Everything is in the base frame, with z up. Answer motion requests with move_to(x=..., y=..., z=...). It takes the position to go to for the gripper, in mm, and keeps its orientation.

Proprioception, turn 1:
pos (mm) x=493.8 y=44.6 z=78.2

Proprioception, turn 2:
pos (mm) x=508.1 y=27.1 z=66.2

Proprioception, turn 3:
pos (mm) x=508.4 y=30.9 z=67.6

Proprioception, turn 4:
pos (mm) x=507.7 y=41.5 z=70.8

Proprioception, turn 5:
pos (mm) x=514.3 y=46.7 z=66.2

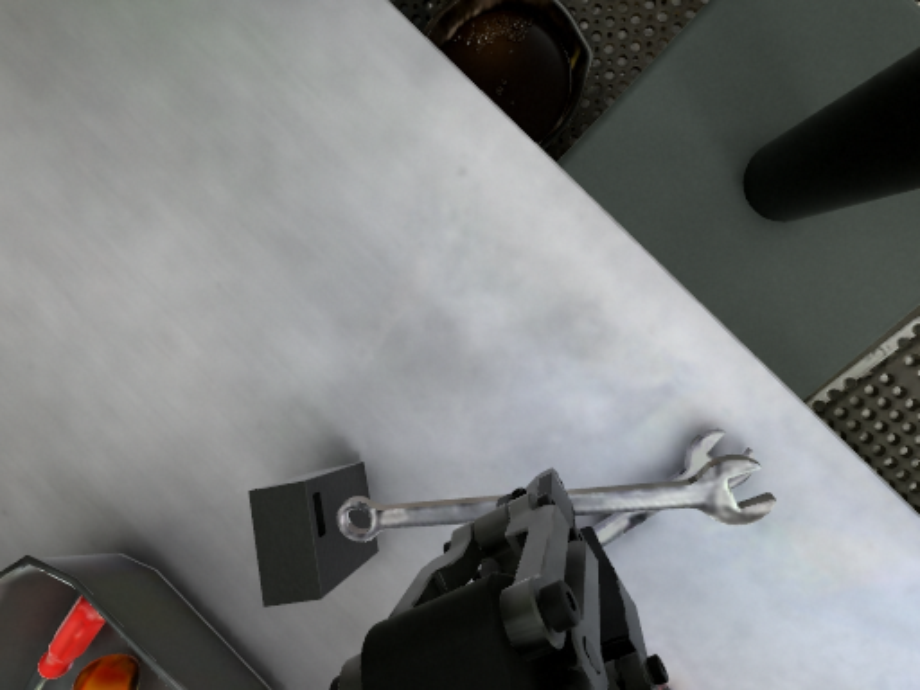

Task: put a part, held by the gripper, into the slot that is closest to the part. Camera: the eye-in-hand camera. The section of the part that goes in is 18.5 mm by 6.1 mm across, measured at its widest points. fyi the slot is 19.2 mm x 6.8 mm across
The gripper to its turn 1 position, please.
move_to(x=493.8, y=44.6, z=78.2)
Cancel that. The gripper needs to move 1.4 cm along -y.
move_to(x=514.3, y=32.7, z=66.2)
